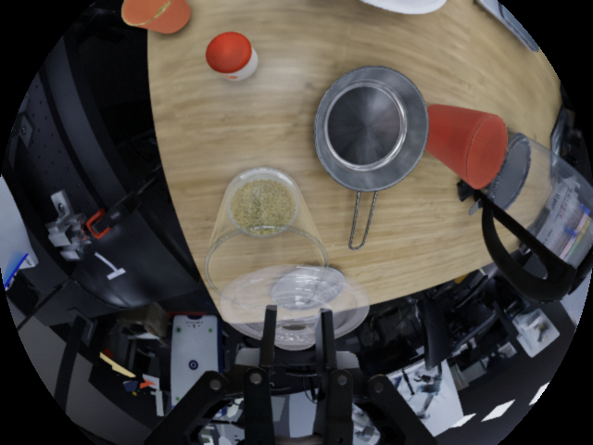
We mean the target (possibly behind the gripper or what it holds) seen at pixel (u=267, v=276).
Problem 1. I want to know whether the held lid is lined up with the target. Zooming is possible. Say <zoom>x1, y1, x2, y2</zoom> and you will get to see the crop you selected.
<zoom>150, 120, 450, 420</zoom>
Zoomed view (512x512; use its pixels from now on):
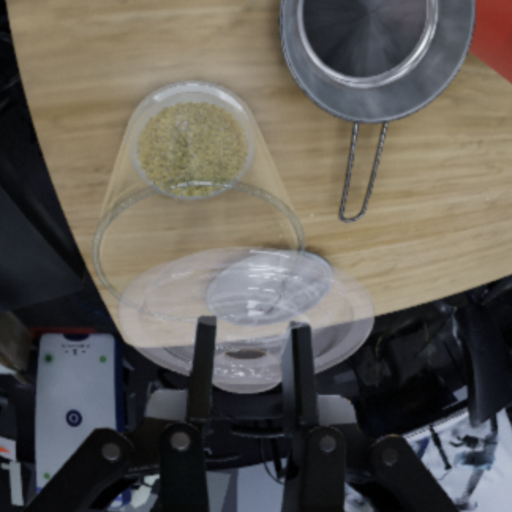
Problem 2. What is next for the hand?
Tilt the held lid's back end 9° right, pivoting on its leading end. Move the held lid 15.5 mm left and 7.0 mm to the near side. Then slide it straight in.
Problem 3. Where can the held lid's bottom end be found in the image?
(246, 309)
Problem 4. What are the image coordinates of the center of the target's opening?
(200, 267)
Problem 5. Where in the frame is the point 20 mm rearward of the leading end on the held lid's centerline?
(245, 356)
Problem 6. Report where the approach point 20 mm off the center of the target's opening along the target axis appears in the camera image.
(203, 309)
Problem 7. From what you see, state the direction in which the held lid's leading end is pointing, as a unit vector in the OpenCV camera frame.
[0.00, -0.59, 0.80]
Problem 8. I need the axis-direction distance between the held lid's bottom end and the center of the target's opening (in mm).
17.8
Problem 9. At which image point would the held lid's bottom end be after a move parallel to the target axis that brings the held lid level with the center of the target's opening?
(239, 273)
